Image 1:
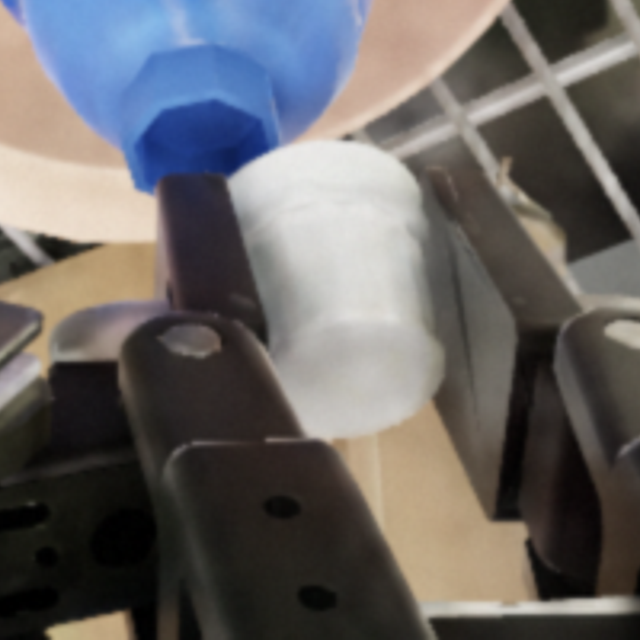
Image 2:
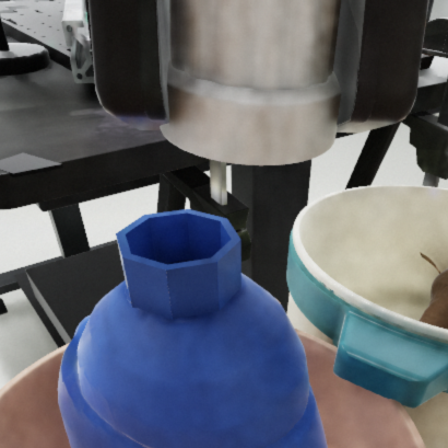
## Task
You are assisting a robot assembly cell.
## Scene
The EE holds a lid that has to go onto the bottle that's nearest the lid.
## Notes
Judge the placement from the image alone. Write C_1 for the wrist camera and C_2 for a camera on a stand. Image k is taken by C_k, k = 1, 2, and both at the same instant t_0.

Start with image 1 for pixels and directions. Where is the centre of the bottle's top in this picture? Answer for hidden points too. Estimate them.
(202, 151)

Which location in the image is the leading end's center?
(310, 218)

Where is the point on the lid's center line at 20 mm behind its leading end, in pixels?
(343, 358)

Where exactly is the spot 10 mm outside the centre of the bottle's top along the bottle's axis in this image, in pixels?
(207, 210)

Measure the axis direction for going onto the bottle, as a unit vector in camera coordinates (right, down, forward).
[0.02, -0.69, 0.73]

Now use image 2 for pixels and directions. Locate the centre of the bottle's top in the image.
(178, 235)

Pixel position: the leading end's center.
(247, 131)

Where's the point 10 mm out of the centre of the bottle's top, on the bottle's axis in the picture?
(170, 169)

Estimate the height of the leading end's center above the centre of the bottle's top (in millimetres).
14.0 mm

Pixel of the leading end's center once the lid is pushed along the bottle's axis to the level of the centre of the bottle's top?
(247, 226)

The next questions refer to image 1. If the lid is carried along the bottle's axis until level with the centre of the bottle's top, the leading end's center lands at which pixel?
(297, 135)

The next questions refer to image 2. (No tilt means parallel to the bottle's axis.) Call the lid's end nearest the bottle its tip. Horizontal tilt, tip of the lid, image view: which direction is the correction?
Right

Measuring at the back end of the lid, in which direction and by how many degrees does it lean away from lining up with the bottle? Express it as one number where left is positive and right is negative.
-4°

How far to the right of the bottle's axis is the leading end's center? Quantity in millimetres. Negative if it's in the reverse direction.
11.1

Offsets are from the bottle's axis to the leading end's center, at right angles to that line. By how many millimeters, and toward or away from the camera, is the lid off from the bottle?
2.4 mm away from the camera.

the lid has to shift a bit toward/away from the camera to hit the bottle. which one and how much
toward, 2.4 mm

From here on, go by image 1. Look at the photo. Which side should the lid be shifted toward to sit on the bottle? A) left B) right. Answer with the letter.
A

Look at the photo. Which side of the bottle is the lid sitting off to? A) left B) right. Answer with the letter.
B
